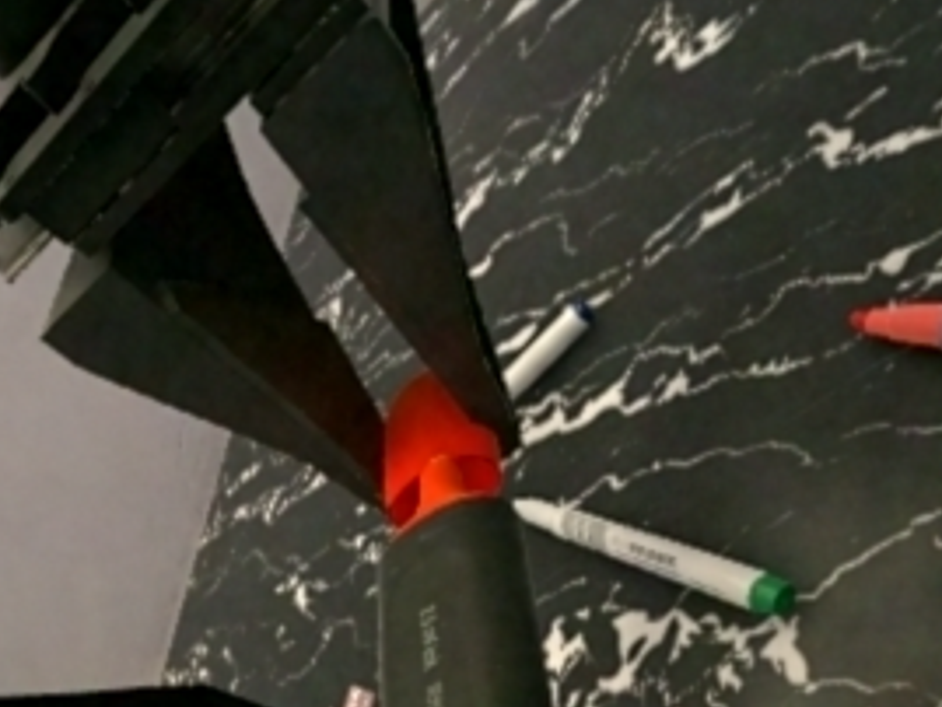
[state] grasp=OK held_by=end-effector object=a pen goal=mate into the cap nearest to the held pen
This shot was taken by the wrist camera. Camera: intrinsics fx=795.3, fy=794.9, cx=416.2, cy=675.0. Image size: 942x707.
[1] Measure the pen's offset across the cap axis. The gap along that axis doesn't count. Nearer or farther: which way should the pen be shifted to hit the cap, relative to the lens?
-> Farther

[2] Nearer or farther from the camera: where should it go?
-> farther

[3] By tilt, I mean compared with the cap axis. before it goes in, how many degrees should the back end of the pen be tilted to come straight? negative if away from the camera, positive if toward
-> -7.3°

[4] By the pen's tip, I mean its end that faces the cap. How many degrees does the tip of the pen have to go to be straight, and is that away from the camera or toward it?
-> 7.3°, toward the camera
